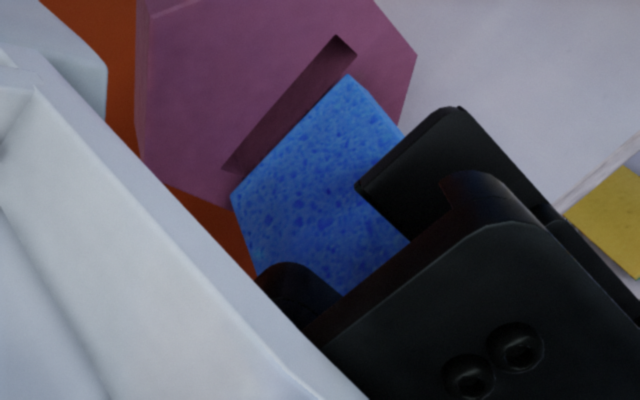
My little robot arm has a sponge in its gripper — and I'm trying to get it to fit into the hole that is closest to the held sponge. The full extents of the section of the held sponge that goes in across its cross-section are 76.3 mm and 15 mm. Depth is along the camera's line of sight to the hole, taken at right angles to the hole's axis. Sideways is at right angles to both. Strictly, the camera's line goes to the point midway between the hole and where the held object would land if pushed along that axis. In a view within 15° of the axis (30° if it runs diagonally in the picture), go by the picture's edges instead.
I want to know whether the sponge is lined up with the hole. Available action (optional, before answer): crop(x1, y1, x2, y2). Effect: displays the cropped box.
crop(110, 0, 490, 380)
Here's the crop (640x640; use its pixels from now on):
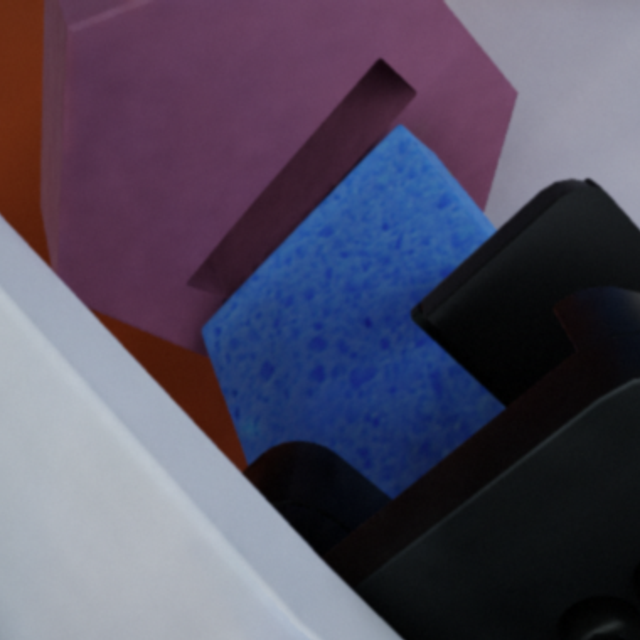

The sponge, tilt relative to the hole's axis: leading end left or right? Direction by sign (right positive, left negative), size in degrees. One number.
3

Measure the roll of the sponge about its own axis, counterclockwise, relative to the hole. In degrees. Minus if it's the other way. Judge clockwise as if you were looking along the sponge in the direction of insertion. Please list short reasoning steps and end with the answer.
Across its leading end, its midline runs from (218, 335) to (412, 136)
Matched to the hole, that would run from (217, 334) to (413, 137)
So it's rolled about 1° counterclockwise
So: 1

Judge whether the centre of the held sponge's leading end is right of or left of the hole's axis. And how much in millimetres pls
left, 4.5 mm

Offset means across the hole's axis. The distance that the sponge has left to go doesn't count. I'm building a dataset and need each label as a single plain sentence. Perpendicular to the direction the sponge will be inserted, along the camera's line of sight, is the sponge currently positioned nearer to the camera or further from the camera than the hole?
It is positioned further from the camera.

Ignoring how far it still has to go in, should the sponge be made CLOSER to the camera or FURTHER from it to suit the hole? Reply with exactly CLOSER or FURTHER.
CLOSER

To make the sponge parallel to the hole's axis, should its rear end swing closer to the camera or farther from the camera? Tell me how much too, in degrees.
closer, 2°

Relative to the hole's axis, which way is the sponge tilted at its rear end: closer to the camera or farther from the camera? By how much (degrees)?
farther, 2°

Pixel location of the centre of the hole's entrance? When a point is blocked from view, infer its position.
(297, 190)

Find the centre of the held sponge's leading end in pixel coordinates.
(309, 242)

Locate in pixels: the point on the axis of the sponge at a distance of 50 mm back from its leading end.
(382, 383)

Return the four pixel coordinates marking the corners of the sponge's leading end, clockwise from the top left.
(396, 119), (430, 150), (238, 342), (198, 326)

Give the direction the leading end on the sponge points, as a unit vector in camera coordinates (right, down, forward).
[-0.36, -0.69, 0.63]

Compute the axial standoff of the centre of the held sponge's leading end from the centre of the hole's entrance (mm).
9.5 mm

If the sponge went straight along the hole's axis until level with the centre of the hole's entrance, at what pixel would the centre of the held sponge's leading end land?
(297, 222)

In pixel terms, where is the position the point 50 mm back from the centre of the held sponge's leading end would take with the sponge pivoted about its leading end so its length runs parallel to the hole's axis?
(389, 372)
